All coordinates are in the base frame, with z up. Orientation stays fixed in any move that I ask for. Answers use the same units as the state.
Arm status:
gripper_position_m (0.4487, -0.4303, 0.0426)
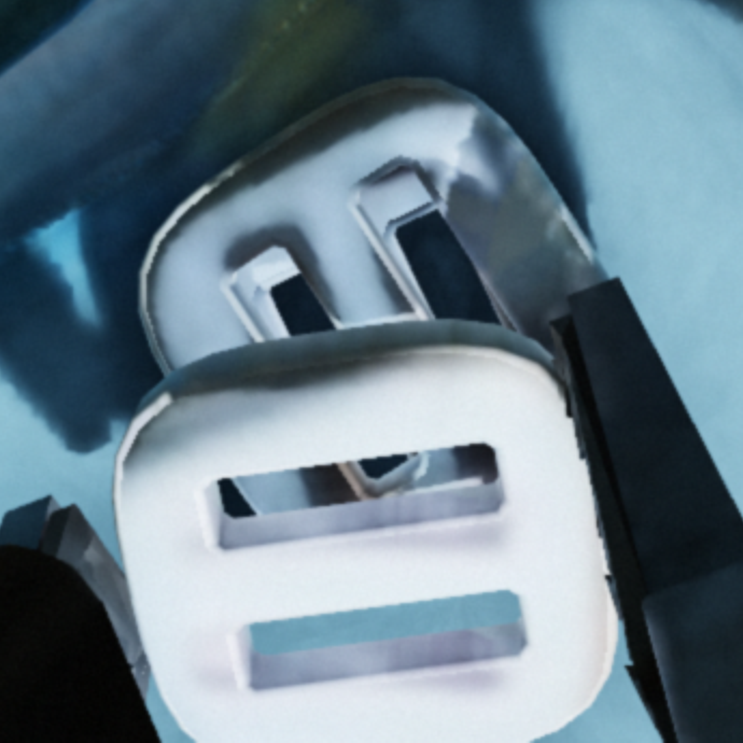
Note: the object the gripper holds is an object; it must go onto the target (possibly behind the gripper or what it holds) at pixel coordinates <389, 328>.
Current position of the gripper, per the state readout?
(0.4487, -0.4303, 0.0426)
